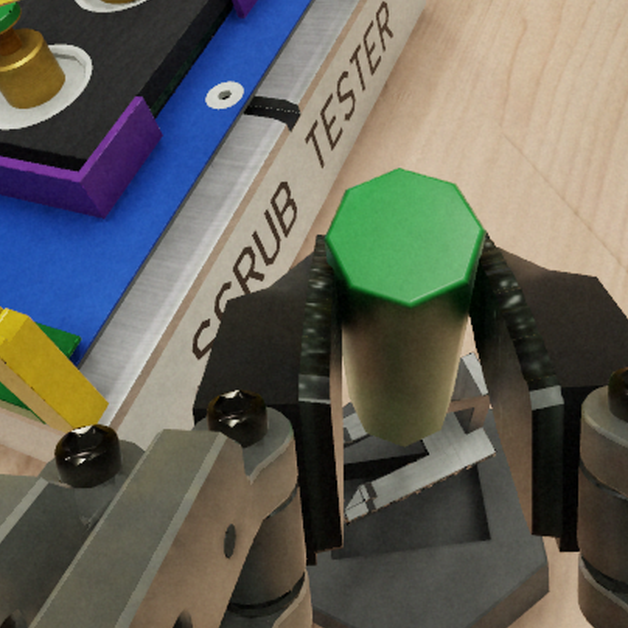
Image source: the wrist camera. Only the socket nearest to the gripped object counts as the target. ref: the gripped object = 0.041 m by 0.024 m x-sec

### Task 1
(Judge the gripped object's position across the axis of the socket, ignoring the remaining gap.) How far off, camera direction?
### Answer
2.8 mm too far from the camera.
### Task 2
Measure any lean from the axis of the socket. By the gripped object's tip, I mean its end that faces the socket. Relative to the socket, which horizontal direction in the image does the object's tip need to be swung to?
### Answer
Right
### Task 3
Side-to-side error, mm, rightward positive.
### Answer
4.5 mm
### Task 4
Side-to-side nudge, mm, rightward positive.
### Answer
-4.5 mm
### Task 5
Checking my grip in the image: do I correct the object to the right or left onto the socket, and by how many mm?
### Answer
Left, 4.5 mm
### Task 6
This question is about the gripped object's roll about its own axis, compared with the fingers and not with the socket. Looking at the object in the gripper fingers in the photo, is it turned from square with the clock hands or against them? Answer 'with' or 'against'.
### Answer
against
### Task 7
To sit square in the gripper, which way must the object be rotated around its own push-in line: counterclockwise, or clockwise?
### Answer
It must be rotated clockwise, by 22 degrees.
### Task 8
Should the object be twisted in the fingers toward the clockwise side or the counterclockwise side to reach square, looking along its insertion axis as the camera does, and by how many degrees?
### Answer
the clockwise side, 22 degrees
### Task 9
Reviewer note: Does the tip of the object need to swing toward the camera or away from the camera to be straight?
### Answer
The tip needs to swing 12° toward the camera.
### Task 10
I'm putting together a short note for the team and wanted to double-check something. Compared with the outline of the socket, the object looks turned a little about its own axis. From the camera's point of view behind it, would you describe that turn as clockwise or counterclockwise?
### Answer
Counterclockwise
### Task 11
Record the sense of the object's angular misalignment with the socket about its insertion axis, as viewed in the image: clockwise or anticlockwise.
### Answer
anticlockwise
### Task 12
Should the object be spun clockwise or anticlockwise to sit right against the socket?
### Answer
clockwise
